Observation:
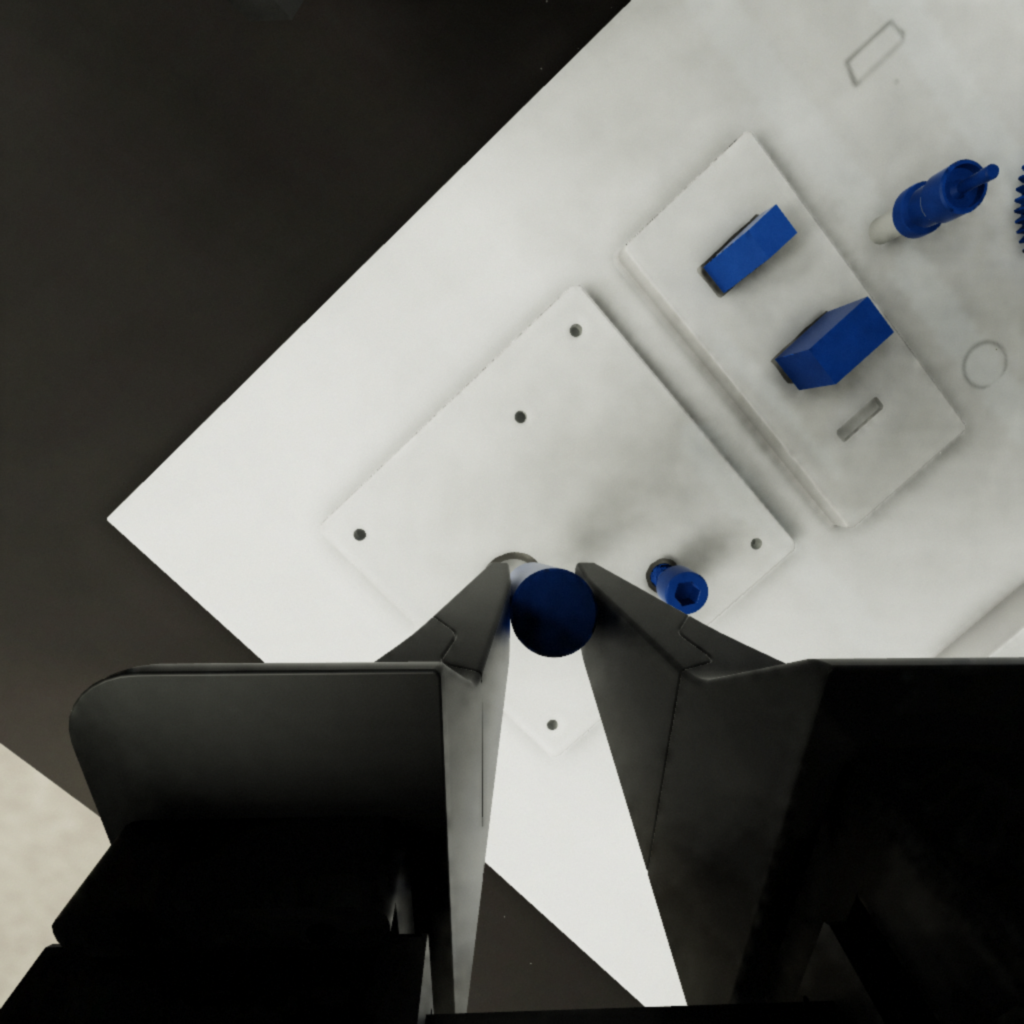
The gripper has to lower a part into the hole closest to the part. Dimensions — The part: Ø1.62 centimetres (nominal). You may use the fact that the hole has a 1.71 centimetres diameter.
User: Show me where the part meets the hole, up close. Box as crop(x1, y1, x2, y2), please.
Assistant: crop(410, 500, 690, 780)
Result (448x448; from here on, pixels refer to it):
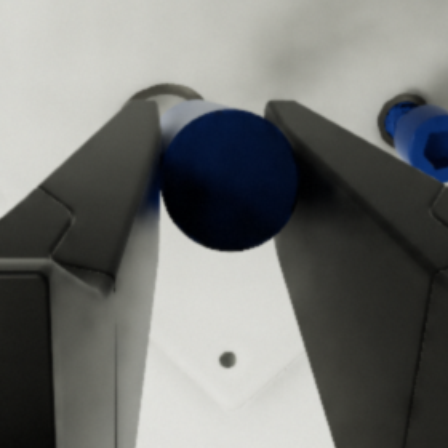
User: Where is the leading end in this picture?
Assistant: (196, 145)
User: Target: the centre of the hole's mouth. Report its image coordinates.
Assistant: (165, 136)
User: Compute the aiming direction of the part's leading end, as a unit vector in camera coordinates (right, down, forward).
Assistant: [-0.04, 0.08, 1.00]
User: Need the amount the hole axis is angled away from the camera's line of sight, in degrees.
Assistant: 17.1 degrees
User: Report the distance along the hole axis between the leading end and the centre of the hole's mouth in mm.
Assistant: 18.5 mm
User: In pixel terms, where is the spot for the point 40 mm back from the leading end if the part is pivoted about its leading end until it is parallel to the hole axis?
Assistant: (227, 242)
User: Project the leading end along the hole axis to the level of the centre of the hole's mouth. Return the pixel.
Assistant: (187, 117)
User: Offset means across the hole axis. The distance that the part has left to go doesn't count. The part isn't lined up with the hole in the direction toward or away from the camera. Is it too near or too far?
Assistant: Too near
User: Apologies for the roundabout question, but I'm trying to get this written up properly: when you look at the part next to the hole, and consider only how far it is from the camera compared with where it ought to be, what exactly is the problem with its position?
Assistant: It's too close to the camera
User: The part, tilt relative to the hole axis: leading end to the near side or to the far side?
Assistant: Far side
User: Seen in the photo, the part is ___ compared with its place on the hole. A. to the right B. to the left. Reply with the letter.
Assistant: A
